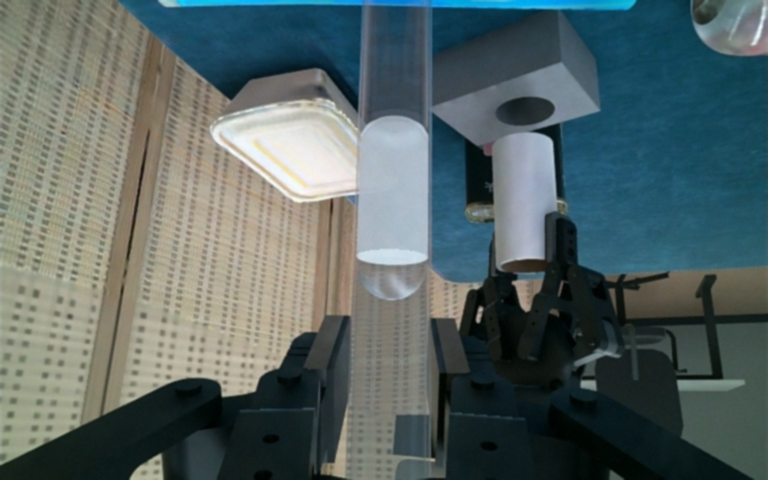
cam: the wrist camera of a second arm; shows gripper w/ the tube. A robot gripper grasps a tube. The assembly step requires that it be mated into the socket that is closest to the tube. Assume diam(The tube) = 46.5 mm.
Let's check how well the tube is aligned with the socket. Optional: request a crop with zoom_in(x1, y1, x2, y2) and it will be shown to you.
zoom_in(360, 30, 620, 290)
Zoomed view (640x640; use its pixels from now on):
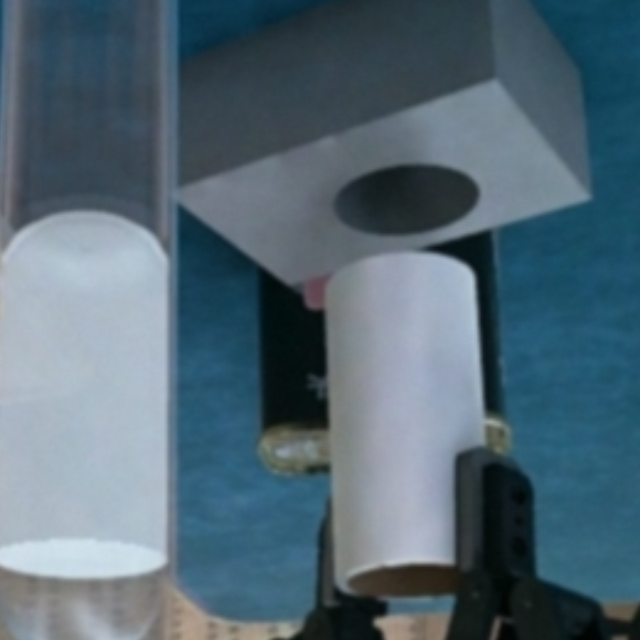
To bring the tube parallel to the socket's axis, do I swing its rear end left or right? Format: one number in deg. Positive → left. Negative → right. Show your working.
Leading end at (399, 286)
50 mm back along its center line: (406, 434)
If it were straight, that would be at (406, 435)
The difference has a component of 0.0 px left
At about 3.36 px/mm, that's 0.0 / 3.36 = 0.0 mm
Its rear end leans asin(0.0 / 50) = 0° that way
Answer: 0
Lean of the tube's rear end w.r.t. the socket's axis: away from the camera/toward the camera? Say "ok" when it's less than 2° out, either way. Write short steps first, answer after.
Leading end at (399, 286)
50 mm back along its center line: (406, 434)
If it were straight, that would be at (406, 435)
The difference has a component of 0.2 px toward the camera
At about 1.12 px/mm, that's 0.2 / 1.12 = 0.2 mm
Its rear end leans asin(0.2 / 50) = 0° that way
Answer: ok
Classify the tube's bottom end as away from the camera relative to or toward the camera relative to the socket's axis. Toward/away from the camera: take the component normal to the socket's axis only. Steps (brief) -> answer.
Leading end at (399, 286), socket at (405, 201)
Gap along the axis ≈ 35.0 mm
Pushed straight in, it lands at (394, 188)
Its miss has a component of 14.5 px toward the camera
Scale that way ≈ 1.51 px/mm
Offset = 14.5 / 1.51 = 9.6 mm
Answer: toward
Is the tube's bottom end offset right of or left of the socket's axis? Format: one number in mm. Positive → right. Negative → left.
-3.5
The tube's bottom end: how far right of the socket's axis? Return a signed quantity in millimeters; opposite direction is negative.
-3.5
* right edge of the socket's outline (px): (480, 194)
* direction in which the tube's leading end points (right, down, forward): [0.02, -0.95, 0.30]
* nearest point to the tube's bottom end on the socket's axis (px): (410, 298)
